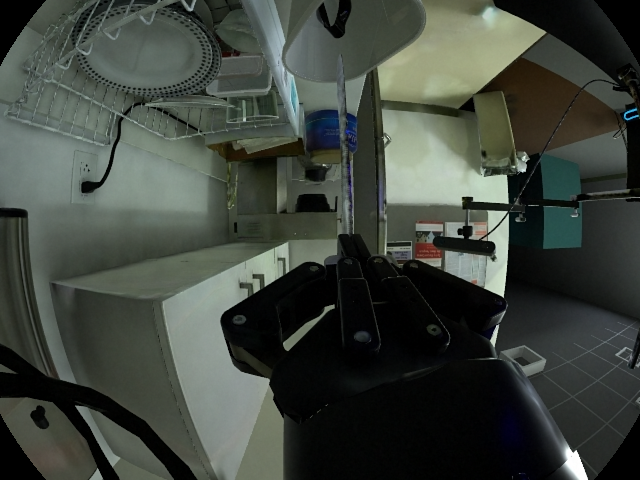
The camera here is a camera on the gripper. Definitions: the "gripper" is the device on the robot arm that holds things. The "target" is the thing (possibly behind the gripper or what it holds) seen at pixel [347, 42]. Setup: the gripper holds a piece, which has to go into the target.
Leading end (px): [339, 55]
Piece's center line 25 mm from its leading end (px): [340, 70]
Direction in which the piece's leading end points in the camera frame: [0.00, -0.99, 0.16]
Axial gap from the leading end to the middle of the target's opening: 1 mm
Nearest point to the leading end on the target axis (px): [347, 43]
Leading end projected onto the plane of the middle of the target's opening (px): [339, 54]
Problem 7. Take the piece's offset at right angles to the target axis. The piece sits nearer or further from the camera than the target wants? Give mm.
Further, 20 mm.
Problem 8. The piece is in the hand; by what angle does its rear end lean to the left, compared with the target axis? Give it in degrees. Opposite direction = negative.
-1
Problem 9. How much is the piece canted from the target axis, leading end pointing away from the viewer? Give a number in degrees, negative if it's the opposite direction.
13
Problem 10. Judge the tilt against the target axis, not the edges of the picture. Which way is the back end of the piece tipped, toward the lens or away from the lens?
Toward the lens
